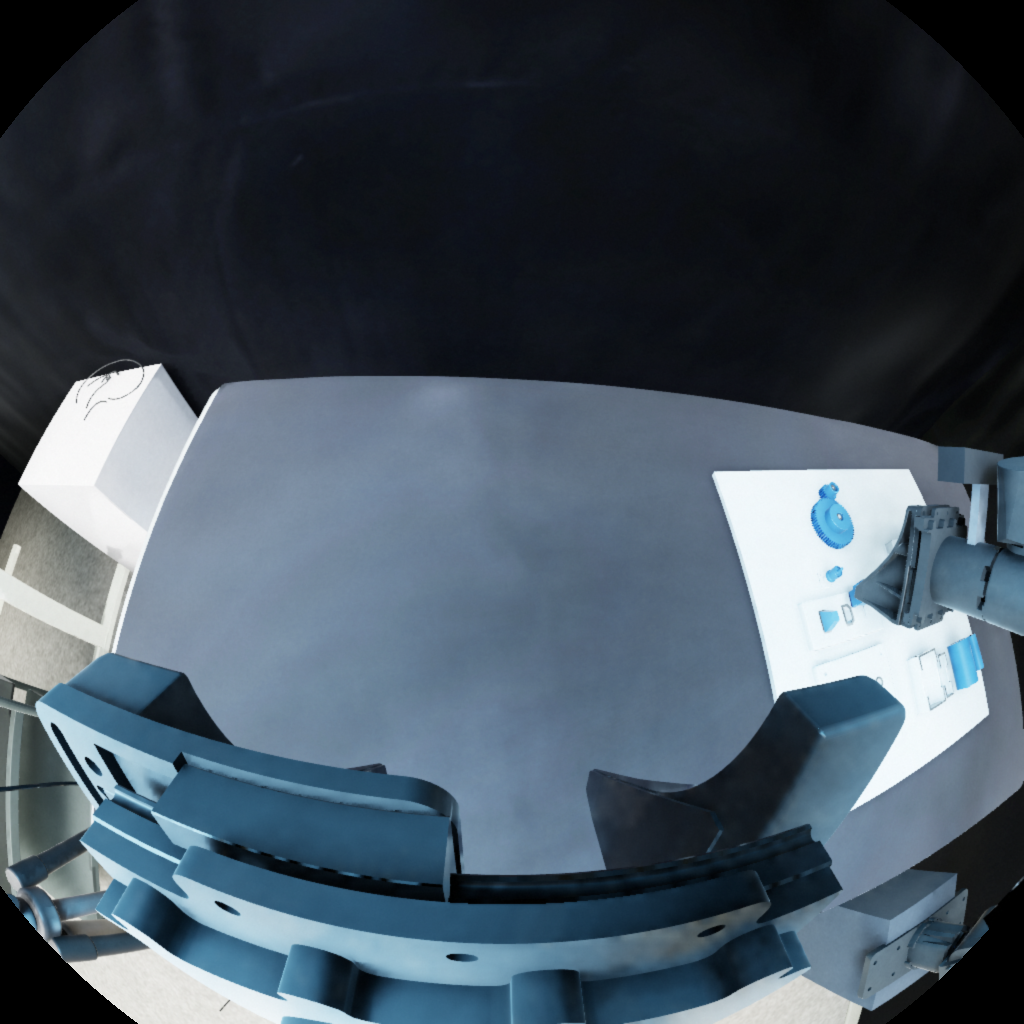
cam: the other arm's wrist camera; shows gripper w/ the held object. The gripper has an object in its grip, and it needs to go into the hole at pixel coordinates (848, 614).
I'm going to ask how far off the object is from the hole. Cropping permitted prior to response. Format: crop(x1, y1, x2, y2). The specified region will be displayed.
crop(790, 550, 890, 650)
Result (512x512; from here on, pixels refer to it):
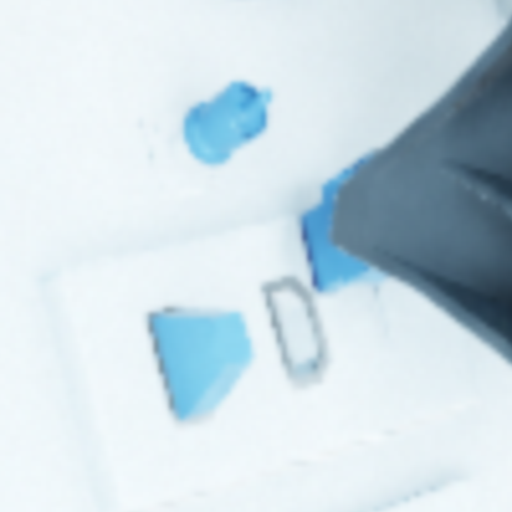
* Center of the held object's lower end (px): [318, 256]
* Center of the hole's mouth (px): [299, 331]
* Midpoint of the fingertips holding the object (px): [354, 208]
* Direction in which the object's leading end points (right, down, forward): [-0.06, 0.54, 0.84]
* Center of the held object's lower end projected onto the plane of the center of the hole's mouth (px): [281, 277]
